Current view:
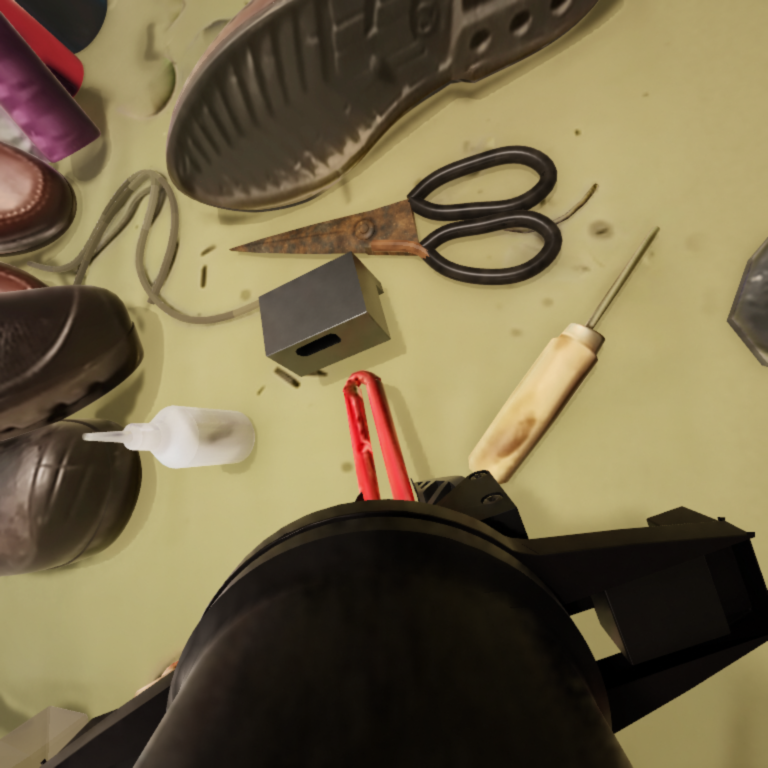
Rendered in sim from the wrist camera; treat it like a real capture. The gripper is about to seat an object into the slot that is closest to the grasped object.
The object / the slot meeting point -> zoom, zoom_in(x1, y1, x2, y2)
zoom_in(210, 270, 490, 550)
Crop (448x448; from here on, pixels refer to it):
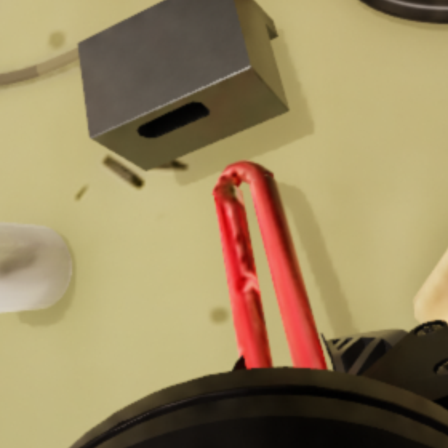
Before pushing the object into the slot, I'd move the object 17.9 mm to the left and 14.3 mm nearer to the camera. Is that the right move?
Not yet. Swing the object's back end 3 deg further from the camera, pivoting on its leading end. Then make that move, and guide it straight in.
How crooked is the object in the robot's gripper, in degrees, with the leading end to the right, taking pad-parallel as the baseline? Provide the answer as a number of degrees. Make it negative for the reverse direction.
+6
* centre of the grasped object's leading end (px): (237, 162)
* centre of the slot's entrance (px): (171, 121)
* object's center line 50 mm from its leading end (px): (266, 306)
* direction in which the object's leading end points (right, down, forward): [-0.20, -0.87, 0.45]
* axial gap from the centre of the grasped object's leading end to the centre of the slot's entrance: 11.9 mm
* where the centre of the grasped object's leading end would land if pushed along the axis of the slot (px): (230, 132)
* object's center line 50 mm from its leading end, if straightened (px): (271, 307)
